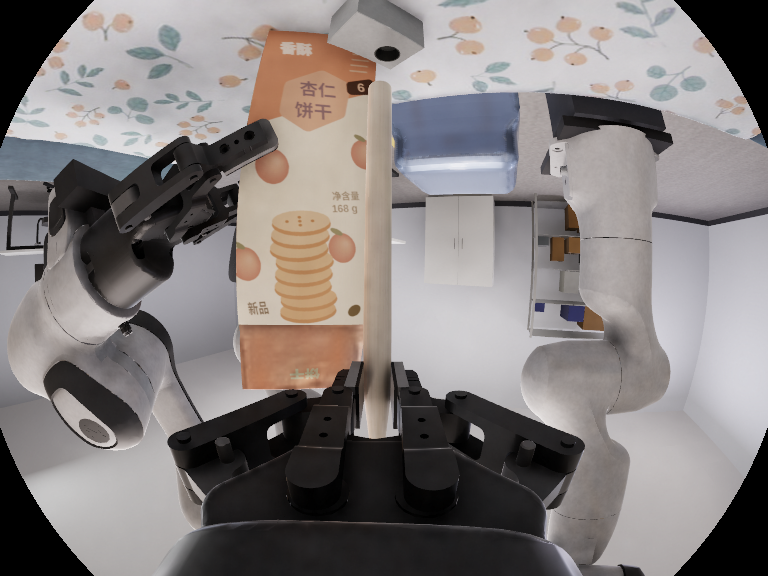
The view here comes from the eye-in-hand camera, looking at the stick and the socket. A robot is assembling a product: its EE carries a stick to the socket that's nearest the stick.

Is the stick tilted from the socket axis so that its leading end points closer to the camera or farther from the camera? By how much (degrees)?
farther, 6 deg
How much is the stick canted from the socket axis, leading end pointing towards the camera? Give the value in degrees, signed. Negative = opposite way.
-6
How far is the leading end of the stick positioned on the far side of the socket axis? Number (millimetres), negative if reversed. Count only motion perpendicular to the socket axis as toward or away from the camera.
-7.4
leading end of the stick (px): (380, 84)
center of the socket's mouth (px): (387, 54)
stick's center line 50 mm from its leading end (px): (379, 144)
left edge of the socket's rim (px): (375, 53)
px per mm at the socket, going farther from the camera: 0.8
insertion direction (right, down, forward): [0.02, -1.00, -0.09]
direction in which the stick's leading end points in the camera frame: [0.01, -1.00, 0.02]
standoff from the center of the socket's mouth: 37.0 mm
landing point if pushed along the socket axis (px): (381, 47)
